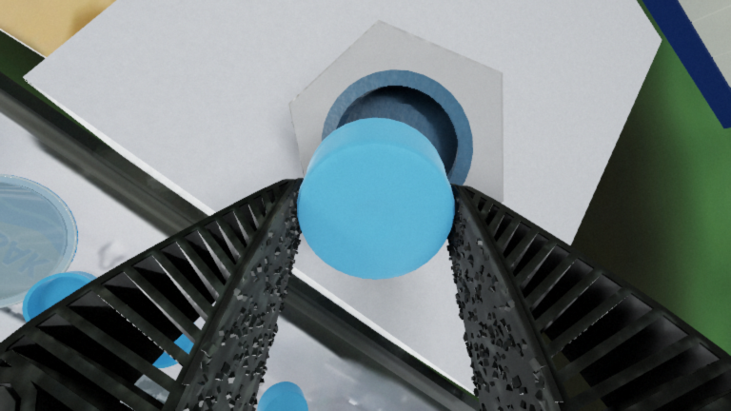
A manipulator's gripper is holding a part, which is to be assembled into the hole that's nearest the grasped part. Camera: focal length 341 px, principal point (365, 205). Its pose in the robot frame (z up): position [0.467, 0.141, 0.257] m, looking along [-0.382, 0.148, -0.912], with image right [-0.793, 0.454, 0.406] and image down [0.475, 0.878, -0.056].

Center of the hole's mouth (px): (393, 151)
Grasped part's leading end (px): (375, 187)
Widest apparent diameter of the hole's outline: 125 px
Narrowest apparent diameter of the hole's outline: 122 px
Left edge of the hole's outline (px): (333, 148)
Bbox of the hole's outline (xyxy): [333, 85, 458, 209]
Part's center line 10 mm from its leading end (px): (375, 205)
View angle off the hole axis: 15°
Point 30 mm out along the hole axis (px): (372, 179)
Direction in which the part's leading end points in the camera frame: [0.03, -0.46, 0.89]
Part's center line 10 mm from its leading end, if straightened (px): (366, 201)
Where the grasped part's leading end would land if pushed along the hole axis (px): (393, 161)
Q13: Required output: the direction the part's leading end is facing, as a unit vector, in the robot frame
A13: [-0.58, -0.25, -0.77]
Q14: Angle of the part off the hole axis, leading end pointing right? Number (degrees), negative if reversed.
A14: -12
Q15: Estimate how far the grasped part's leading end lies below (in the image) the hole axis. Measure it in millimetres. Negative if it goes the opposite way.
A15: 3
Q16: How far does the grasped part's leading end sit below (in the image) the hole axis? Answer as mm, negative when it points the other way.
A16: 3
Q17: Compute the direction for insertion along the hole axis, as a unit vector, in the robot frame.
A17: [-0.70, -0.07, -0.71]
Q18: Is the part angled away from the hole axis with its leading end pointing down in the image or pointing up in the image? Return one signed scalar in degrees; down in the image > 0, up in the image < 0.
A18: -6
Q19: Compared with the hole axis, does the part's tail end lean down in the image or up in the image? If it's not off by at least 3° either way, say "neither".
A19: Down
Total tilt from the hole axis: 13°
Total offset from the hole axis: 3 mm
